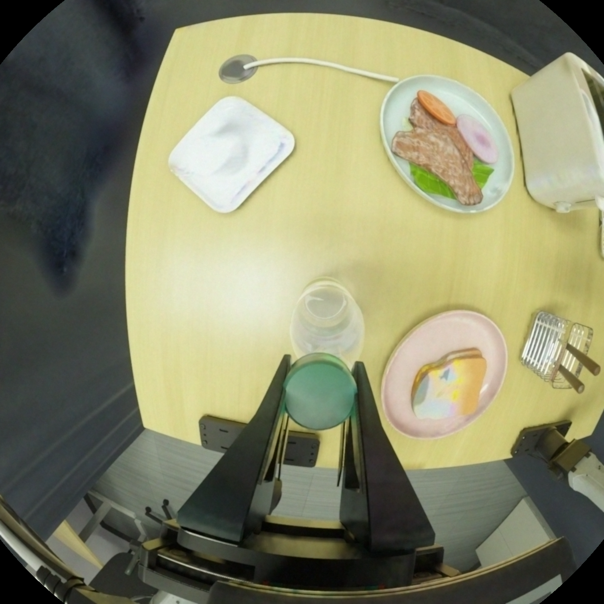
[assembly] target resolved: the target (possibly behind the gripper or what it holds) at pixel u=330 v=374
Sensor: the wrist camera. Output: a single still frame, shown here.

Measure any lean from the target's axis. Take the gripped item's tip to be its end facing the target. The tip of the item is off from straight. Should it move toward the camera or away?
toward

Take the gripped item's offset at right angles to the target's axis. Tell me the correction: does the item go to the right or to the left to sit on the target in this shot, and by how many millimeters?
To the right, 5.9 millimeters

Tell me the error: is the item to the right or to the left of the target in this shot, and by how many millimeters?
To the left, 5.9 millimeters

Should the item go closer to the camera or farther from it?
Farther

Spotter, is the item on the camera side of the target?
Yes

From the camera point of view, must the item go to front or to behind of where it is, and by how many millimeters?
To behind, 3.0 mm
